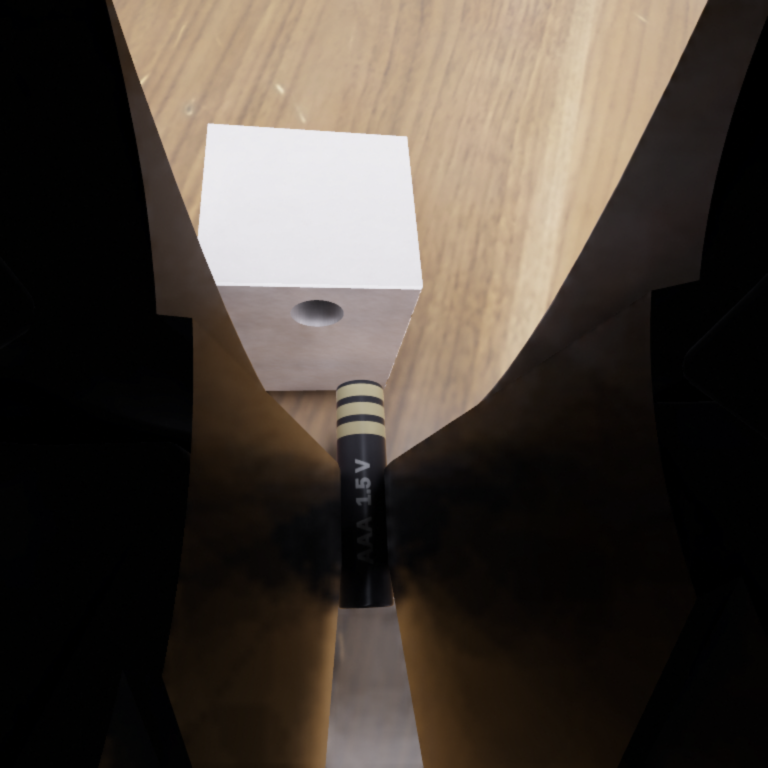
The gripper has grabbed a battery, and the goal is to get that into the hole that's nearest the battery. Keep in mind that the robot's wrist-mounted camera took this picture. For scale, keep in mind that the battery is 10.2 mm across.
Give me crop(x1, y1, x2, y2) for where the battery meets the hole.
crop(180, 250, 510, 580)
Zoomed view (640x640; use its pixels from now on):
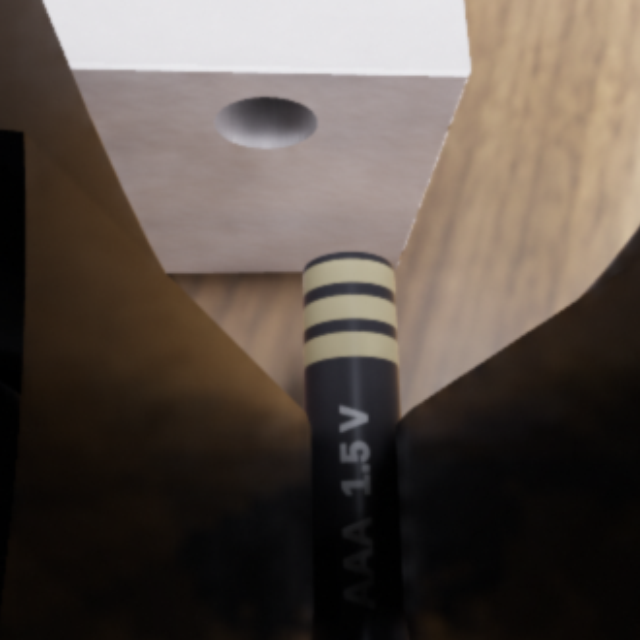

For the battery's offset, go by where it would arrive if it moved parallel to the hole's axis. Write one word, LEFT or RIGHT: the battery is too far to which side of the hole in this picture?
RIGHT

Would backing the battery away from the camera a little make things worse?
Yes

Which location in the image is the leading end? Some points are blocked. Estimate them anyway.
x=348, y=260

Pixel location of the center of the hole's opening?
x=266, y=124

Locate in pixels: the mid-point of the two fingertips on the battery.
x=348, y=463

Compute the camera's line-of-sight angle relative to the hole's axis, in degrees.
60

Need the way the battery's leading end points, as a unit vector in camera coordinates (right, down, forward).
[-0.05, -0.92, 0.39]

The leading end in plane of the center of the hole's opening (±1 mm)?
no

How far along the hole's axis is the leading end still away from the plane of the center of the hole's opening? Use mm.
14 mm

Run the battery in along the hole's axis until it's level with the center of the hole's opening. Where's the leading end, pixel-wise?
x=342, y=149
